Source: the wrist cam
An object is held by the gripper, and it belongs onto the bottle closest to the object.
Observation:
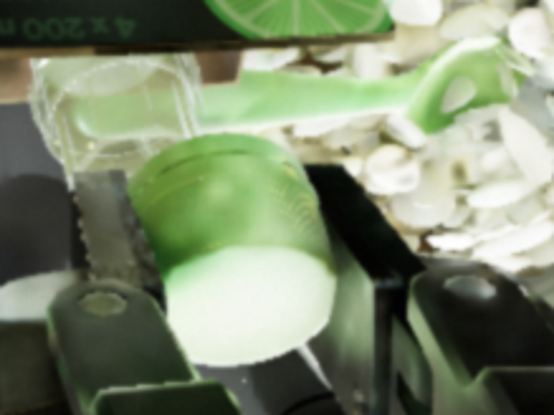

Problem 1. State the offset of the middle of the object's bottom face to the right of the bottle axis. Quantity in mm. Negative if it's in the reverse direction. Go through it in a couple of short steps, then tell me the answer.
Leading end at [214, 199], bottle at [140, 180]
Gap along the axis ≈ 6.6 mm
Pushed straight on, it lands at [202, 165]
Its miss has a component of 63.9 px to the right
Scale that way ≈ 7.28 px/mm
Offset = 63.9 / 7.28 = 8.8 mm
Answer: 8.8
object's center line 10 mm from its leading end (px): [228, 258]
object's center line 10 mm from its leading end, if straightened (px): [233, 256]
